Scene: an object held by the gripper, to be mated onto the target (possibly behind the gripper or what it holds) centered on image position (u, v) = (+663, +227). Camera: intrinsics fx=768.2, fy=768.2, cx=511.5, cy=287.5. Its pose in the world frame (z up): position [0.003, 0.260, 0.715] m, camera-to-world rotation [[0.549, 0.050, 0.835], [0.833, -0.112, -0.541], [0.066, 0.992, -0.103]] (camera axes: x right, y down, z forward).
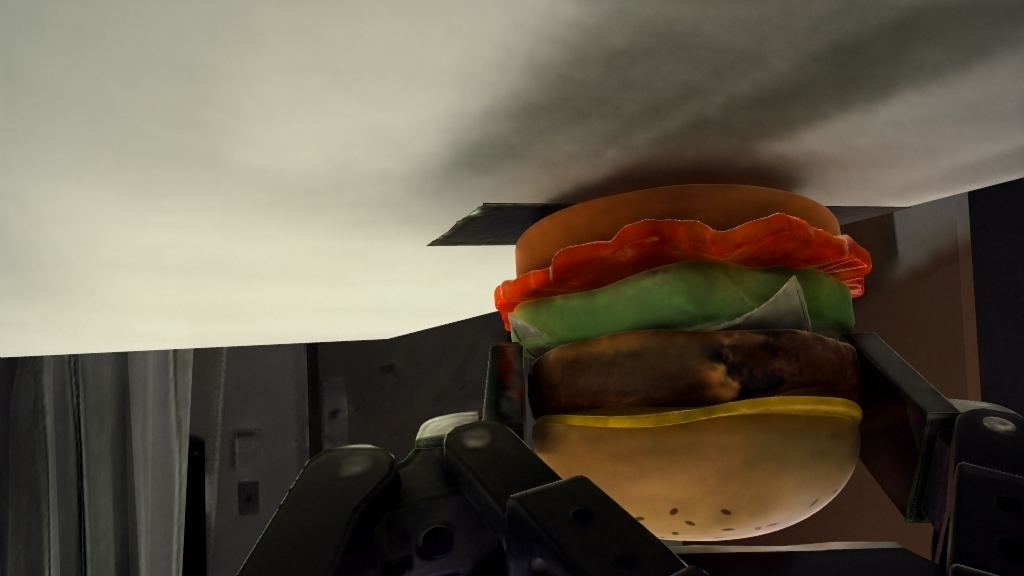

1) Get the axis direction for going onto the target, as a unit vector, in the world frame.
[0.00, 0.00, -1.00]
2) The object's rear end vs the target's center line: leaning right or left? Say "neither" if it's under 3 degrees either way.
neither
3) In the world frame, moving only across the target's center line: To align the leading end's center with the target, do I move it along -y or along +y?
-y
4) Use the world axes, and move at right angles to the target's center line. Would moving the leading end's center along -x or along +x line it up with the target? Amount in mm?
25.6 mm +x
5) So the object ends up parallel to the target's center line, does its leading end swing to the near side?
yes
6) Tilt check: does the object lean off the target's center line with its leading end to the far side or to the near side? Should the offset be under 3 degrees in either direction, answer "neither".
far side
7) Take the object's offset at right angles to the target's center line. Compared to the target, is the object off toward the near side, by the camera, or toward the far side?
Toward the near side, 27.6 mm.
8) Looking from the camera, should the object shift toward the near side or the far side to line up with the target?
Far side
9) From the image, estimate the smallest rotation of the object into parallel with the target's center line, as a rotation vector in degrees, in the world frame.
[3, 8, 0]
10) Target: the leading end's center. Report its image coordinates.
(666, 237)
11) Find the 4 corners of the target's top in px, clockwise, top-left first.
(426, 246), (483, 203), (910, 207), (778, 242)
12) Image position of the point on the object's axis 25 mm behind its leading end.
(676, 347)
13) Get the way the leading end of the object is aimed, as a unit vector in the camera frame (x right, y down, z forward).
[-0.04, -0.97, 0.24]
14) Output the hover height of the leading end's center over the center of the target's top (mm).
6.9
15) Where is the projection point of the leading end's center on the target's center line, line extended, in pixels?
(665, 253)
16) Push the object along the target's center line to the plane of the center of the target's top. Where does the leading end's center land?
(663, 207)
